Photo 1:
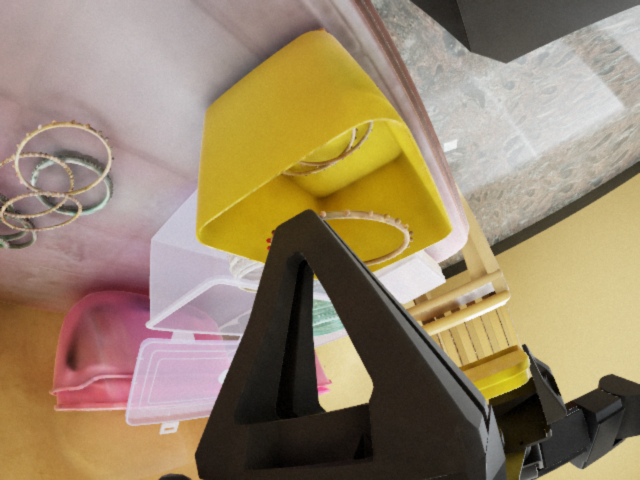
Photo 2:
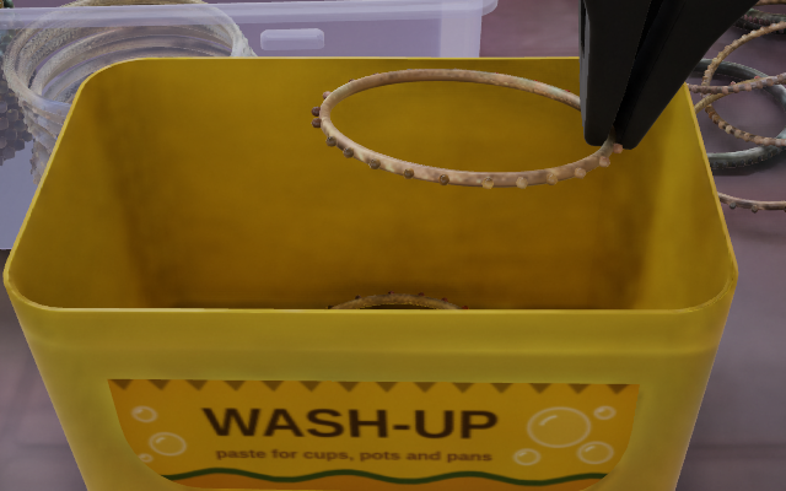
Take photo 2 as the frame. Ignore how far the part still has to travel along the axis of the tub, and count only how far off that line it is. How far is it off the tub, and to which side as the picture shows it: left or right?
17.8 mm to the right

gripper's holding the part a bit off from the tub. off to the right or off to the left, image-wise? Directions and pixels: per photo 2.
to the right

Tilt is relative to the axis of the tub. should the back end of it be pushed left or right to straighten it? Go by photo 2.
left

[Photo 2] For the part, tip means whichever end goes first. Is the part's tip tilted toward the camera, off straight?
Yes.

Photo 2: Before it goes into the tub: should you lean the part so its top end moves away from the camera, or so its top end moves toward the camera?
toward

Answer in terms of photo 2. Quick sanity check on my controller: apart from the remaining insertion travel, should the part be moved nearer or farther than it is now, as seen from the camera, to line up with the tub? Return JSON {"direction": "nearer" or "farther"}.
{"direction": "nearer"}

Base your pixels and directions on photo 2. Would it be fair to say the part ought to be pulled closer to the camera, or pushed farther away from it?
pulled

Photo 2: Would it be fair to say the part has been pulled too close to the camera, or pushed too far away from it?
pushed
